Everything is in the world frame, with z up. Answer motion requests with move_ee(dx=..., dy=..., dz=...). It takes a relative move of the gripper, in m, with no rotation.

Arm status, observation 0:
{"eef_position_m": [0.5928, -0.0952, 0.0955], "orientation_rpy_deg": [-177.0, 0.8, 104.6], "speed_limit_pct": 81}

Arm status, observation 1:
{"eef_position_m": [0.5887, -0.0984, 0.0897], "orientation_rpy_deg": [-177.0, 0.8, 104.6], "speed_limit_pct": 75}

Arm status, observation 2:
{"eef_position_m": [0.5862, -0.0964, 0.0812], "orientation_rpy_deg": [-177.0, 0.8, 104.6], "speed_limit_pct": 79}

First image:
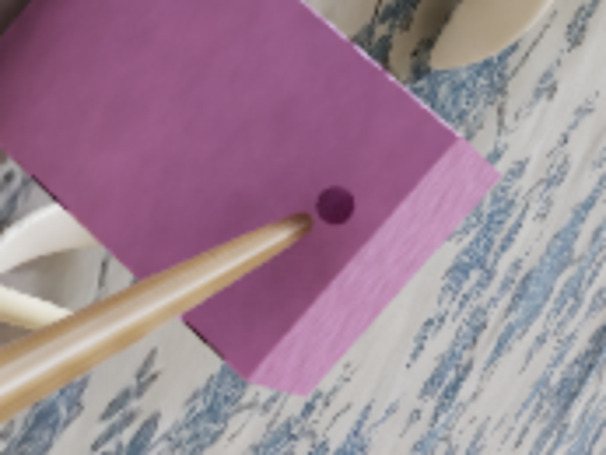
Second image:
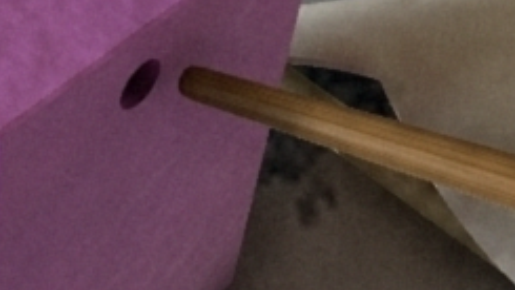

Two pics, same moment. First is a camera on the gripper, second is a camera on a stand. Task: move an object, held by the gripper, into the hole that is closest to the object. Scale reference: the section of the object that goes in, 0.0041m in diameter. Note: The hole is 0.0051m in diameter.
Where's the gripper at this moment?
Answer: [0.5862, -0.0964, 0.0812]
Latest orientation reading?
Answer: [-177.0, 0.8, 104.6]
